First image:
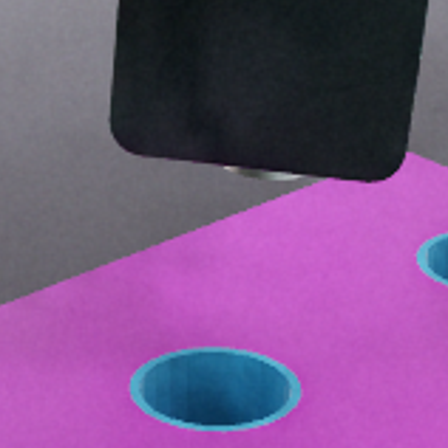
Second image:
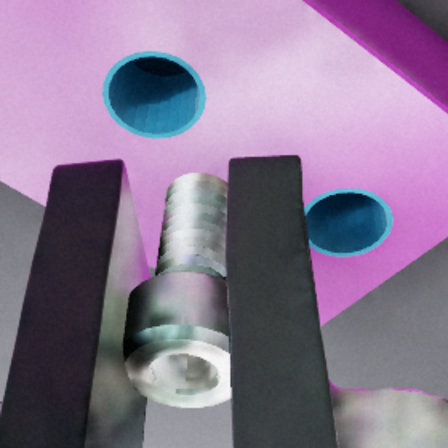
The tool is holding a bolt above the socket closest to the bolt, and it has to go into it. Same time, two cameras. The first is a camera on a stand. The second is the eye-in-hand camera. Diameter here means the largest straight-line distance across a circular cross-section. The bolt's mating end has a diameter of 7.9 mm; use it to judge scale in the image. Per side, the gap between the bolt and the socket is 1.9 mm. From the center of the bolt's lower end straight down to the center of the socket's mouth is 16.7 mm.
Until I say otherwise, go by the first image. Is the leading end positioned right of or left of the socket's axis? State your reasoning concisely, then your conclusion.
Leading end at (266, 158), socket at (215, 387)
Gap along the axis ≈ 16.7 mm
Pushed straight in, it lands at (257, 349)
Its miss has a component of 40.4 px right
Scale that way ≈ 12.78 px/mm
Offset = 40.4 / 12.78 = 3.2 mm
So: Right
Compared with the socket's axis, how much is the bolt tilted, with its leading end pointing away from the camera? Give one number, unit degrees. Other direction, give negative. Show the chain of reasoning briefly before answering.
If it were straight, the bolt would be seen about 67° from end-on
It's seen about 65° from end-on
Its tail end leans 67 - 65 = 2° toward the camera, so its leading end points away from the camera
So: 2
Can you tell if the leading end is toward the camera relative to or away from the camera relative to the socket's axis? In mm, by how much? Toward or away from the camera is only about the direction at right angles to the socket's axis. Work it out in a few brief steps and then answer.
The first image: leading end at (266, 158), socket at (215, 387)
The second image: leading end at (200, 198), socket at (154, 96)
Let g be the gap along the axis, d the offset away from the first image's camera, and s the offset to the right in the first image
s ≈ 3.2 mm
In the first image it looks 17.7 mm out along the axis: 0.87 g + 0.49 d = 17.7
In the second image it looks 7.1 mm across the axis (right is positive): 0.96 d + 0.28 s = 7.1
Solving: g = 16.7 mm, d = 6.5 mm
So: Away, 6.5 mm
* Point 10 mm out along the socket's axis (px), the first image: (219, 271)
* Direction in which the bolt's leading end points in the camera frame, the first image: [-0.11, 0.93, 0.35]
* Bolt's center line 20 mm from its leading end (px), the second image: (186, 343)
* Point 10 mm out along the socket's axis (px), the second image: (146, 143)
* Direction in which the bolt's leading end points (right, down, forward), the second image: [0.08, -0.71, 0.70]
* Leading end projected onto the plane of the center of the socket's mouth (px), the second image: (207, 114)
